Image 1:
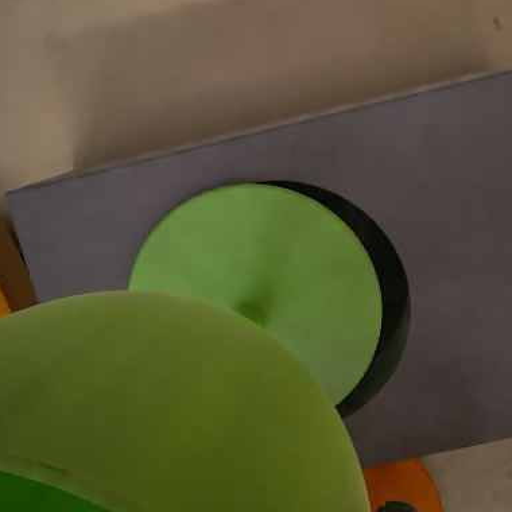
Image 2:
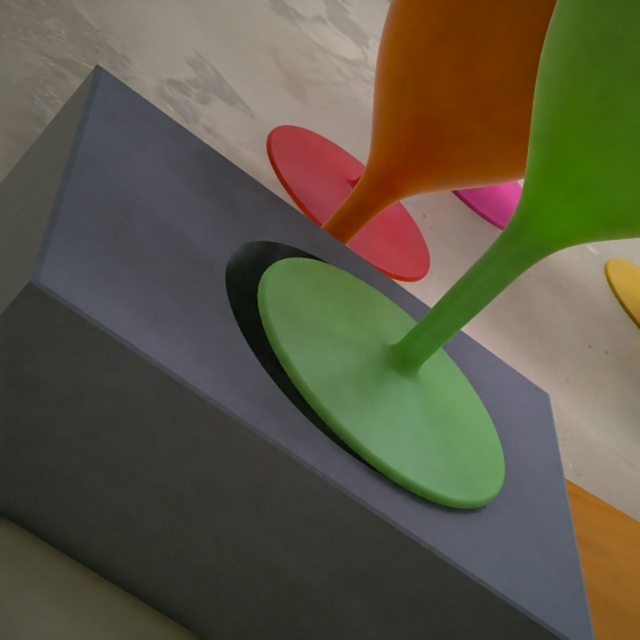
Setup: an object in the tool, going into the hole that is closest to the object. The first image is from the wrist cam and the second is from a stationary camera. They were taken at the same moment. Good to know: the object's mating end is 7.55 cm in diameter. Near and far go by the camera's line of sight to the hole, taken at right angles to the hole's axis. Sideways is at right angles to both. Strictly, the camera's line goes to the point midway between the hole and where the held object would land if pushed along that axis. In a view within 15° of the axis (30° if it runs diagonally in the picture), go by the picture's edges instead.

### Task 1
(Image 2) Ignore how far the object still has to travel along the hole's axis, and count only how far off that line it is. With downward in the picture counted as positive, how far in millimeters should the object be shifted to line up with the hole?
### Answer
-7 mm
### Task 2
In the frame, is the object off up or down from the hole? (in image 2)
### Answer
down
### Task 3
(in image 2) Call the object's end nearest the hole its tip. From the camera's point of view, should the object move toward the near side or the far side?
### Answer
Toward the near side.
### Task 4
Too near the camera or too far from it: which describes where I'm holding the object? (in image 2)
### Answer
Too far from it.
